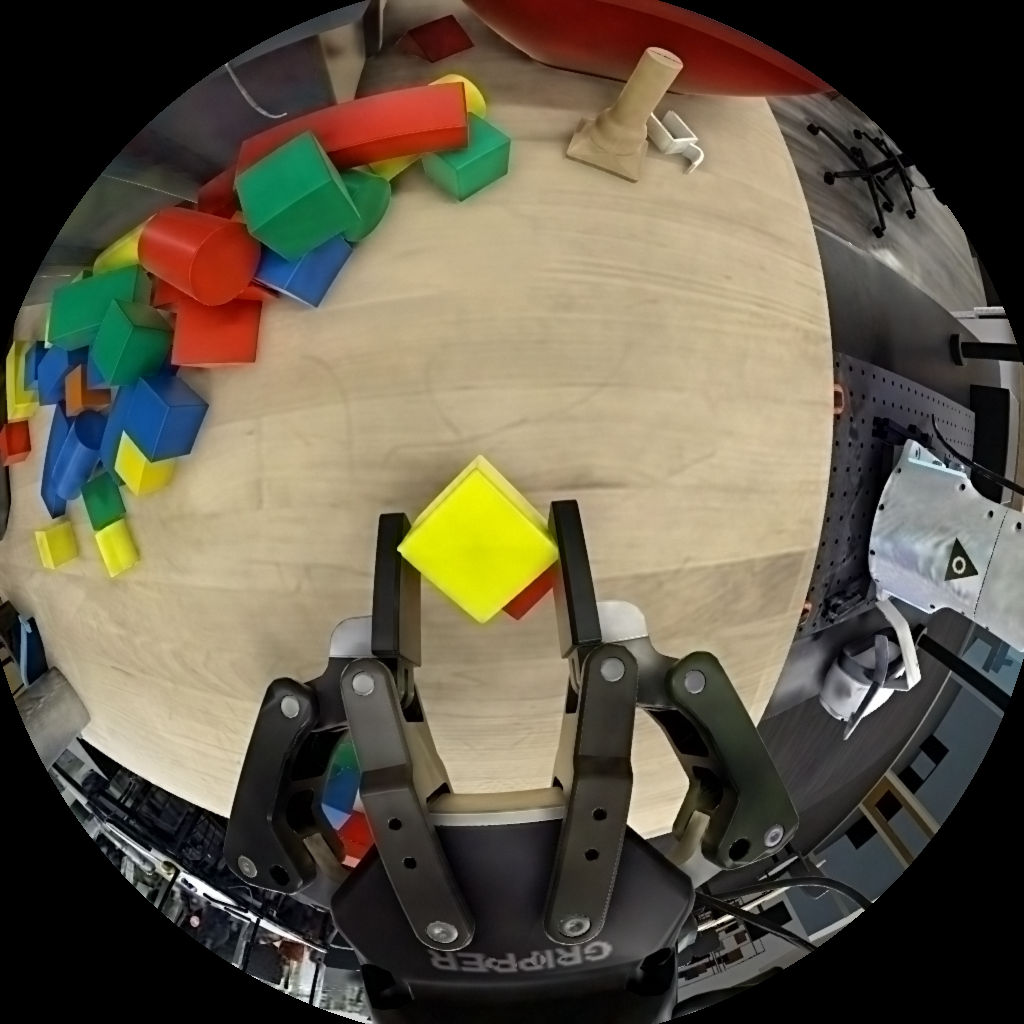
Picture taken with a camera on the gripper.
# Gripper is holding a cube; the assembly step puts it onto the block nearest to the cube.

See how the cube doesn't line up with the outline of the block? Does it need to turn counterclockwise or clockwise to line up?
counterclockwise
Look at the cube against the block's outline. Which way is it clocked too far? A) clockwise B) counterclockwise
A
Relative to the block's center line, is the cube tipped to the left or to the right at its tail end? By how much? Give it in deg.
left, 1 degree
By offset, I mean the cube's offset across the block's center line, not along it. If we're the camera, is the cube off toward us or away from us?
toward us
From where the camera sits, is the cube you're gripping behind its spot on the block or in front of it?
In front
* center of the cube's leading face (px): (482, 519)
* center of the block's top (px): (514, 571)
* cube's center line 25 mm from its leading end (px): (479, 547)
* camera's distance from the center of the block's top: 12.8 cm
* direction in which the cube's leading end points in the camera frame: [-0.05, -0.26, 0.96]
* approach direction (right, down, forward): [-0.06, -0.26, 0.96]
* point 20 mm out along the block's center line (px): (519, 598)
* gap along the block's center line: 5.2 mm
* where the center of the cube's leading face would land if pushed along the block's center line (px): (482, 514)
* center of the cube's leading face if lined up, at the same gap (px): (515, 577)
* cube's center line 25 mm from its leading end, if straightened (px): (480, 546)
